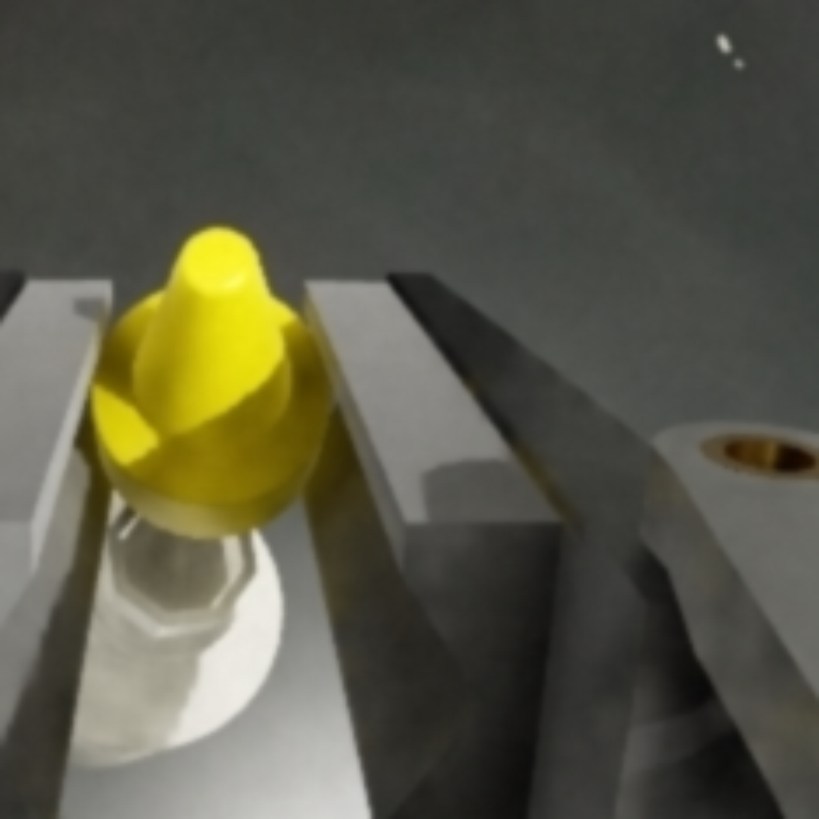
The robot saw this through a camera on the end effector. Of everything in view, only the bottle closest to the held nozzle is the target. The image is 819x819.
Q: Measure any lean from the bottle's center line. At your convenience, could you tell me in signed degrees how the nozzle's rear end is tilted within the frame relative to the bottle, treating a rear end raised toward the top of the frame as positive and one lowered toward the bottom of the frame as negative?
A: +5°
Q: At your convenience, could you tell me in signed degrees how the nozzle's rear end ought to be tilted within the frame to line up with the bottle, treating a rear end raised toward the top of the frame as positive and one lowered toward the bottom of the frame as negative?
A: -5°
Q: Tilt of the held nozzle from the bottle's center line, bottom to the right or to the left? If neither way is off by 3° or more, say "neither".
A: right
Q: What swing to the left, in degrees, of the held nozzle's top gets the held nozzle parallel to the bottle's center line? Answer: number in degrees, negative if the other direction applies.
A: -8
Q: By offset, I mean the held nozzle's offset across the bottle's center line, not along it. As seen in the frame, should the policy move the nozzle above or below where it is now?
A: Below
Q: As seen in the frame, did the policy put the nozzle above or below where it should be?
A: Above
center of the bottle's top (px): [182, 551]
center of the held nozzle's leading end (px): [208, 434]
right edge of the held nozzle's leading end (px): [319, 434]
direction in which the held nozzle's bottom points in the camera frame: [-0.03, 0.32, 0.95]
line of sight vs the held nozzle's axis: 20°
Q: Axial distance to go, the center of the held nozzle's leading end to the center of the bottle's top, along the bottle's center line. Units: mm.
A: Can't tell exactly when looking along the axis: roughly 6 to 20 mm. A look from the side would settle it.
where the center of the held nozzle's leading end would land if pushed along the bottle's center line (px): [186, 471]
